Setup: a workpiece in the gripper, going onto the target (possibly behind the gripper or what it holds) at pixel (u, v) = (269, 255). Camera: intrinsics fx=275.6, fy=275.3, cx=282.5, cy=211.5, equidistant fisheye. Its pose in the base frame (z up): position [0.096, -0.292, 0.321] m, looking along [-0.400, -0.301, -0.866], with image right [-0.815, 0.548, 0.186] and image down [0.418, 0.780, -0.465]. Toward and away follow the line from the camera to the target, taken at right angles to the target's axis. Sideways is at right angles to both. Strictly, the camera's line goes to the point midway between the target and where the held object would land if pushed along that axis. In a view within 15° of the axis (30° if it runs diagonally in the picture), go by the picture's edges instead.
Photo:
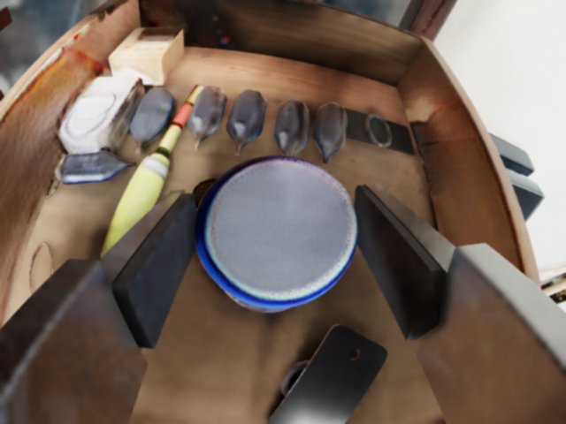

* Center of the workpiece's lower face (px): (276, 229)
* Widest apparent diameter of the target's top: 111 px
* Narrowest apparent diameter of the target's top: 103 px
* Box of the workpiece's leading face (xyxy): [198, 166, 354, 308]
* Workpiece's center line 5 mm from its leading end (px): (275, 221)
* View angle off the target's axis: 21°
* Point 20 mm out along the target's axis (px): (277, 236)
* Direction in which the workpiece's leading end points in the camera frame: [-0.01, 0.47, 0.88]
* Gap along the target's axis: 31.7 mm
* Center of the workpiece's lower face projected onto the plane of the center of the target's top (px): (262, 261)
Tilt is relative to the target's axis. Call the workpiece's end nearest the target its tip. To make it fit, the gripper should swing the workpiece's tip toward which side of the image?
Left
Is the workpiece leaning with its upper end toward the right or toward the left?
Its upper end is leaning toward the left.
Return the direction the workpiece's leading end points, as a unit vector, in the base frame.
[-0.15, 0.10, -0.98]
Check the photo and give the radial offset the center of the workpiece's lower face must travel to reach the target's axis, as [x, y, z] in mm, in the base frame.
[-3.5, -1.0, 0.0]
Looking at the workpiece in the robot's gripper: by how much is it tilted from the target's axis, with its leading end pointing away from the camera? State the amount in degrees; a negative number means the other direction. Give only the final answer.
4
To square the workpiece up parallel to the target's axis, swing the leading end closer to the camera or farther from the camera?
Closer
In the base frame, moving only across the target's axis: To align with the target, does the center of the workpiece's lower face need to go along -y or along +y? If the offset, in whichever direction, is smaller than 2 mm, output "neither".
neither
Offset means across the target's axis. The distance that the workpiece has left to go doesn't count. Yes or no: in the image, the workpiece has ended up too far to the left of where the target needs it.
Yes
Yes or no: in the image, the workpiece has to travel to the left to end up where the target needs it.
No
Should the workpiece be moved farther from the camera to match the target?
Yes
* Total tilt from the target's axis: 10°
